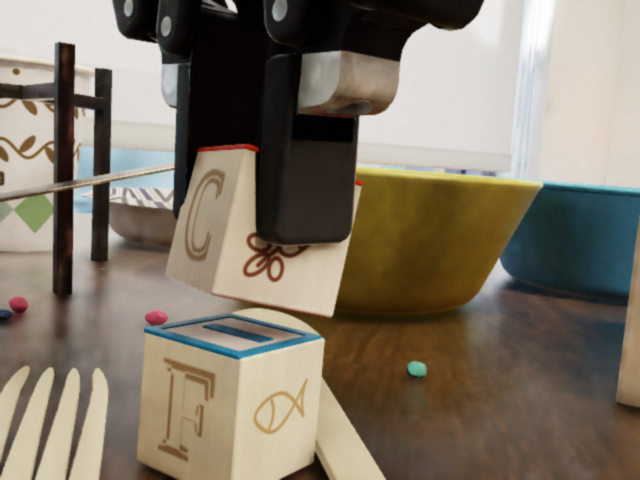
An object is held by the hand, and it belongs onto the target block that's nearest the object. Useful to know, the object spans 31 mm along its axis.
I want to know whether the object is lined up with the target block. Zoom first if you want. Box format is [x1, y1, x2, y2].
[100, 160, 420, 480]
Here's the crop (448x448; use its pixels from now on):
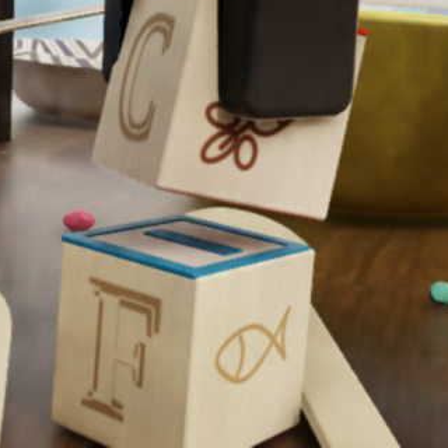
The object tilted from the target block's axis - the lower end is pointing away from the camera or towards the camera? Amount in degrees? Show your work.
If it were straight, the object would be seen about 79° from end-on
It's seen about 86° from end-on
Its top leans 86 - 79 = 7° away from the camera, so its lower end points towards the camera
So: Towards, 7°
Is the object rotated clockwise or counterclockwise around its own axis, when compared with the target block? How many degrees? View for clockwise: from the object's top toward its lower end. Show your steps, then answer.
Across its lower end, its midline runs from (119, 174) to (281, 206)
Matched to the target block, that would run from (142, 182) to (258, 198)
So it's rolled about 24° clockwise
So: Clockwise, 24°
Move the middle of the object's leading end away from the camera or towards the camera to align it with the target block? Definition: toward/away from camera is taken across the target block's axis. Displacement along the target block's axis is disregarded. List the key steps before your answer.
Lower end at (204, 190), target block at (190, 239)
Gap along the axis ≈ 7.6 mm
Pushed straight on, it lands at (201, 237)
Its miss has a component of 3.0 px away from the camera
Scale that way ≈ 1.54 px/mm
Offset = 3.0 / 1.54 = 1.9 mm
So: Towards
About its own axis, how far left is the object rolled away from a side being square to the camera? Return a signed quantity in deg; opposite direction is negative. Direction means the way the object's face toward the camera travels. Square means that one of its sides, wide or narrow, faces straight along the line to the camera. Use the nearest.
-27
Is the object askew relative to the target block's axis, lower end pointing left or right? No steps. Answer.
Left
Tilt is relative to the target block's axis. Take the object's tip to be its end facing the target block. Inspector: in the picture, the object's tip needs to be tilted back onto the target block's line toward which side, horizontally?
Right
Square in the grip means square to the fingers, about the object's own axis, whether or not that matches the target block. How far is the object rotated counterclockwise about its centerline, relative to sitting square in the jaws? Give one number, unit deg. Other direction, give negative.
-11
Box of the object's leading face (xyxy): [88, 160, 327, 222]
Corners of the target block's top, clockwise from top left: (58, 234), (181, 211), (316, 244), (201, 276)
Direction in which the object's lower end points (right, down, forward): [-0.23, 0.97, -0.03]
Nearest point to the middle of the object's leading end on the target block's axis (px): (193, 192)
